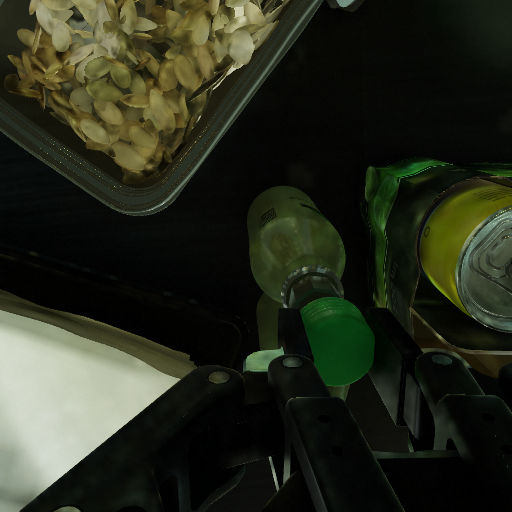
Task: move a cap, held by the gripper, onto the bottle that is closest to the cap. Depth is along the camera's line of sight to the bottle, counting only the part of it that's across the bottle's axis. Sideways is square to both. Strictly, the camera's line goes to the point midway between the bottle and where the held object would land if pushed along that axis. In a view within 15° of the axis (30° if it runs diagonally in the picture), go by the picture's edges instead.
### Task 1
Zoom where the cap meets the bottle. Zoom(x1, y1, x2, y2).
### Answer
zoom(250, 260, 390, 400)
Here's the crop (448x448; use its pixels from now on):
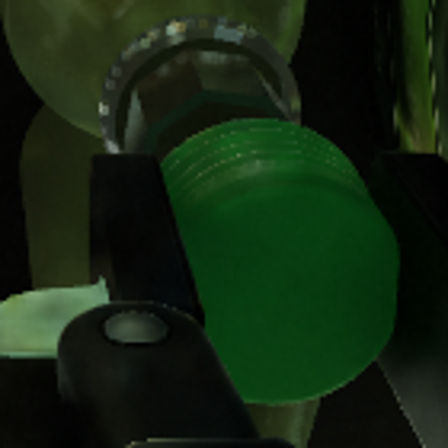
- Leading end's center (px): [249, 224]
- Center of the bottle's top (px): [222, 169]
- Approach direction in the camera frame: [-0.04, -0.29, 0.96]
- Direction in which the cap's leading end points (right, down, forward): [-0.04, -0.24, 0.97]
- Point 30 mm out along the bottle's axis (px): [270, 289]
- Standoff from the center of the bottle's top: 12 mm
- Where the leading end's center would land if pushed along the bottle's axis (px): [231, 180]
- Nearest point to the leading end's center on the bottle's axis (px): [239, 212]
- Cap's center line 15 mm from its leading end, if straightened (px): [275, 287]
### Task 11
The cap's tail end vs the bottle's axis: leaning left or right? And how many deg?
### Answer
Right, 1°
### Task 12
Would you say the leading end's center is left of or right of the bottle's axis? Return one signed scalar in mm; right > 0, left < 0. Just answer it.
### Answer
1
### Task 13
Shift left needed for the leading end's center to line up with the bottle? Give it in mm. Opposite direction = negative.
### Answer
1
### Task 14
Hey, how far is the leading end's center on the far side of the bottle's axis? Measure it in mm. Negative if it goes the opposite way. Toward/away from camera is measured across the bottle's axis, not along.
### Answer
2
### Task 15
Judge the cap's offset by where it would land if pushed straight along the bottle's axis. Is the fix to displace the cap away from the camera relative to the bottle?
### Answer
No
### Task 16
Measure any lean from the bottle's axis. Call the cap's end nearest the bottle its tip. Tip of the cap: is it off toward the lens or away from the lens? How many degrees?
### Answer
Away from the lens, 2°
